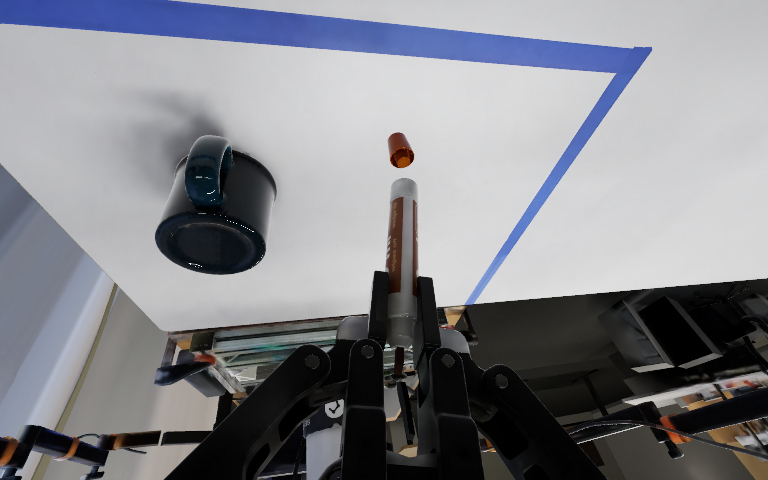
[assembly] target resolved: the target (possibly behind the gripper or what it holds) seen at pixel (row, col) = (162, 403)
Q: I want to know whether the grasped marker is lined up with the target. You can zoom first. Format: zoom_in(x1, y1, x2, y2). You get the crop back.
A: zoom_in(350, 120, 470, 240)
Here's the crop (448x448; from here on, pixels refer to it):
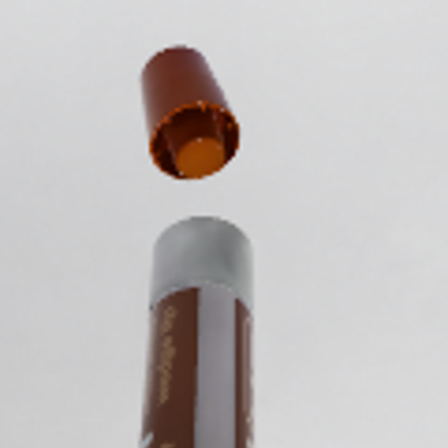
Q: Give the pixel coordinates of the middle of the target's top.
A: (200, 159)
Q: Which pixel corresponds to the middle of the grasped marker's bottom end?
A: (203, 255)
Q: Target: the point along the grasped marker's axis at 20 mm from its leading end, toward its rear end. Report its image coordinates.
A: (200, 337)
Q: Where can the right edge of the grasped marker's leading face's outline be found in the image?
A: (253, 245)
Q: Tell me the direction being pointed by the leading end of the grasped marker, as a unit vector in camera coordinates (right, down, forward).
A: [0.06, -0.77, 0.64]
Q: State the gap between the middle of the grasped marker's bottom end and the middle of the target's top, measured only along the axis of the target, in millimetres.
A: 31.8
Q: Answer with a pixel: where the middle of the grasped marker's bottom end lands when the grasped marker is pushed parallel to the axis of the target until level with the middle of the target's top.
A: (169, 145)
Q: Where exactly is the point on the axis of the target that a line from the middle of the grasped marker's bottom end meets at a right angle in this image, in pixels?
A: (236, 269)
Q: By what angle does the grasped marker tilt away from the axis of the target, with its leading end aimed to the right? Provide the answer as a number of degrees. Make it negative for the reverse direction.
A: +12
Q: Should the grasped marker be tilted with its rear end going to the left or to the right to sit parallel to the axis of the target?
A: right
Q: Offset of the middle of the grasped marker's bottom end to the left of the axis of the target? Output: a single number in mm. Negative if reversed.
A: +4.8
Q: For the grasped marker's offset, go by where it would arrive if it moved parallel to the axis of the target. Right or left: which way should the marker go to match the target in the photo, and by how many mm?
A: Right, 4.8 mm
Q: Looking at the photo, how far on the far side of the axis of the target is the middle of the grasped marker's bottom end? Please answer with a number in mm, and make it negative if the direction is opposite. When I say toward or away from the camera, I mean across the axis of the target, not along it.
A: -5.6
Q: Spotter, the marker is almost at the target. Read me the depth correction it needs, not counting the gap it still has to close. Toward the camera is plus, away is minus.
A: -5.6 mm
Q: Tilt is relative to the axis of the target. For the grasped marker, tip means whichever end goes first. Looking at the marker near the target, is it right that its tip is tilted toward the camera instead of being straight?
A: No
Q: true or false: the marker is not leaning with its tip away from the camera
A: false
